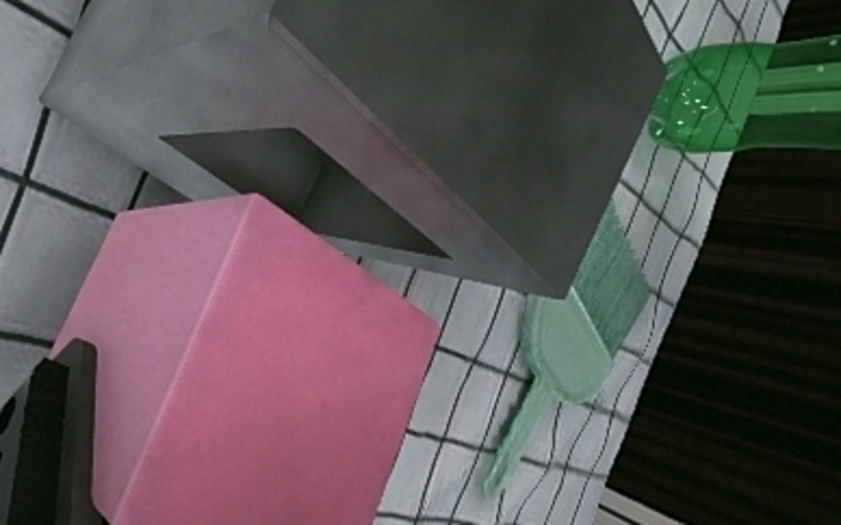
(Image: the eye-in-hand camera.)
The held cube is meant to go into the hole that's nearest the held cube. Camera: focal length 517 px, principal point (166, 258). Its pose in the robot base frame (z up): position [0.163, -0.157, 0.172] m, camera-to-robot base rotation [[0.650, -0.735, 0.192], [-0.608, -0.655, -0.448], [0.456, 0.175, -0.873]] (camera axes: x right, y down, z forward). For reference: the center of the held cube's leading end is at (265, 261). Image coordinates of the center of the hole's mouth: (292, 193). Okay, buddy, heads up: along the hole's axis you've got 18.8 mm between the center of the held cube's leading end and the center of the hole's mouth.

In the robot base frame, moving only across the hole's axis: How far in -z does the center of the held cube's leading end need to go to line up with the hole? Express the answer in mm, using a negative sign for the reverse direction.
9.8
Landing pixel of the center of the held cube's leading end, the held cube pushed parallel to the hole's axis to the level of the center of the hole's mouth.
(304, 181)
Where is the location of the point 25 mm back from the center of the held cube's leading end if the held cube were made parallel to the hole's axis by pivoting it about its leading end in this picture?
(212, 368)
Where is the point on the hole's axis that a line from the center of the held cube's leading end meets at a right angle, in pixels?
(257, 264)
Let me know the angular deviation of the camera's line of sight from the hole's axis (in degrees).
74
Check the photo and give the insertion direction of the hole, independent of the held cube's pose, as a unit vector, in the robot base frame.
[0.96, 0.28, 0.00]
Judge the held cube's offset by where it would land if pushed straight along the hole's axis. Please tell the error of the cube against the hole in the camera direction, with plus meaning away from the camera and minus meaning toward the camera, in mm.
-11.6 mm
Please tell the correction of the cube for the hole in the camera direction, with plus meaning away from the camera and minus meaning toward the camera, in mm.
+11.6 mm
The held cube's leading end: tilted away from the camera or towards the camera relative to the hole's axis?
Away
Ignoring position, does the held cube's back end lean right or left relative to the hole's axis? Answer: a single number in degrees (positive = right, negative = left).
4
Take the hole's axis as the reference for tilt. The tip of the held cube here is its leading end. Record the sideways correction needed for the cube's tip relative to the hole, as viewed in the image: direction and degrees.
Right, 4°
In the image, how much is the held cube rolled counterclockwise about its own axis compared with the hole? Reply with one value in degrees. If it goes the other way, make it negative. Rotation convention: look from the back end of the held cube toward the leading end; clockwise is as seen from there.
2
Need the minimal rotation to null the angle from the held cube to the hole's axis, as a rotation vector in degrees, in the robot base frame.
[2, -8, 2]
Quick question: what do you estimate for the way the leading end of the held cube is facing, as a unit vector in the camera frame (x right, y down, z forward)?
[0.40, -0.89, 0.20]
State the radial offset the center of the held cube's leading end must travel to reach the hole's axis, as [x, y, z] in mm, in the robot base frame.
[1.8, -6.1, -9.8]
